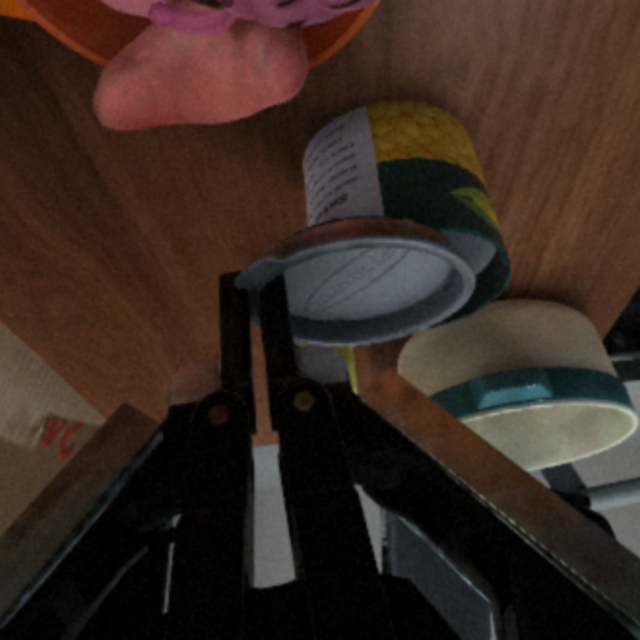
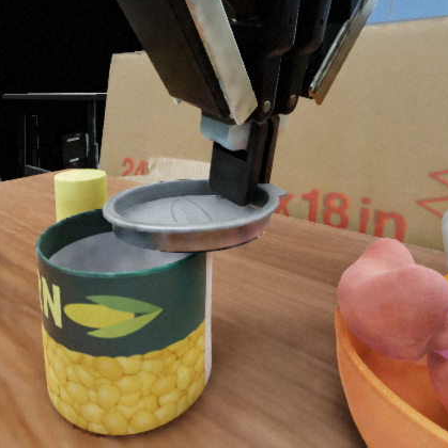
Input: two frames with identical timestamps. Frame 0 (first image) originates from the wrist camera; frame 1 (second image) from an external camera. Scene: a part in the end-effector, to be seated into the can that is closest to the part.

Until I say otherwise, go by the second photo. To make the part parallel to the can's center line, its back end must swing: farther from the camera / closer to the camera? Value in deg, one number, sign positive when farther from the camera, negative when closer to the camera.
-1
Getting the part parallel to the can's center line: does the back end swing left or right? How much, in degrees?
1 degree right
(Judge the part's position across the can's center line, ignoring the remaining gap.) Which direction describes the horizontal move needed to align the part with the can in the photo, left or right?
Left
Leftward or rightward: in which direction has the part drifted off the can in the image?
Rightward
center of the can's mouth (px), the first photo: (411, 286)
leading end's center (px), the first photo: (356, 272)
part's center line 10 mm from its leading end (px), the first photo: (359, 303)
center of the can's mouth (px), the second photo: (127, 231)
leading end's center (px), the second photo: (191, 220)
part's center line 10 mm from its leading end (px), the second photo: (190, 195)
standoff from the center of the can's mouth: 0.31 cm
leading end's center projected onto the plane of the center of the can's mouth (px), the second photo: (191, 228)
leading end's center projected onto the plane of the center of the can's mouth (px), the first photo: (354, 263)
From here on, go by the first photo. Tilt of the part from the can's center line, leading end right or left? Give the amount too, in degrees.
0 degrees
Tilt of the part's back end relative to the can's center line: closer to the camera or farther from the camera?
farther
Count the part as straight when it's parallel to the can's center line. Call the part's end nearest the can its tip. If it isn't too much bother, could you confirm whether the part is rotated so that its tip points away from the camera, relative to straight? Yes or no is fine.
No
